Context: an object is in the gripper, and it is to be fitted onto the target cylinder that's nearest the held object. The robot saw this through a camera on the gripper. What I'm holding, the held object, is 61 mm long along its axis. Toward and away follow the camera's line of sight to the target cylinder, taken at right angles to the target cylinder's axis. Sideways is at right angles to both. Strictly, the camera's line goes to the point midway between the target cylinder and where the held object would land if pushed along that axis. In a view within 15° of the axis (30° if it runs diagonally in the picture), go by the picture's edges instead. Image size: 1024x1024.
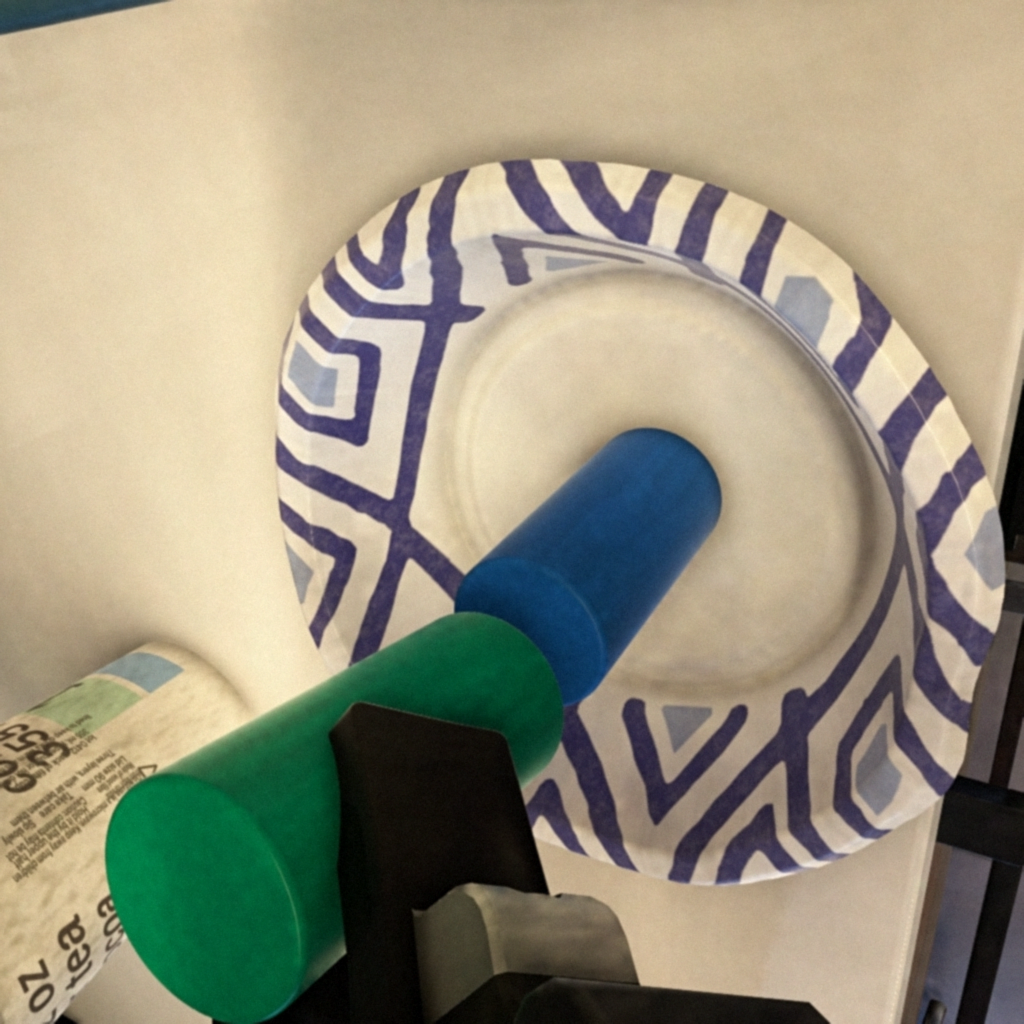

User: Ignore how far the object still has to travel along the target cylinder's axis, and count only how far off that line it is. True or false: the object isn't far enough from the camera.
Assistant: True

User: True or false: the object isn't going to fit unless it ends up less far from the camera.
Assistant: False

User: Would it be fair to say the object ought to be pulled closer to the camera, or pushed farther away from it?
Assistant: pushed

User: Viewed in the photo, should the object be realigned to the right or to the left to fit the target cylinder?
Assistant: Left

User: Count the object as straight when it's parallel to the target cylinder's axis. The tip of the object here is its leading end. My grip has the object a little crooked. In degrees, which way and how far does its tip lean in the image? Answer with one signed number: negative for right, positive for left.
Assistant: -8°

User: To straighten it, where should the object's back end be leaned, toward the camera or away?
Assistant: It should be leaned away from the camera.

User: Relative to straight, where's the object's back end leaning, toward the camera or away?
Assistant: It's leaning toward the camera.

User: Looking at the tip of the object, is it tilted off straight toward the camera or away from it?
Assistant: Away
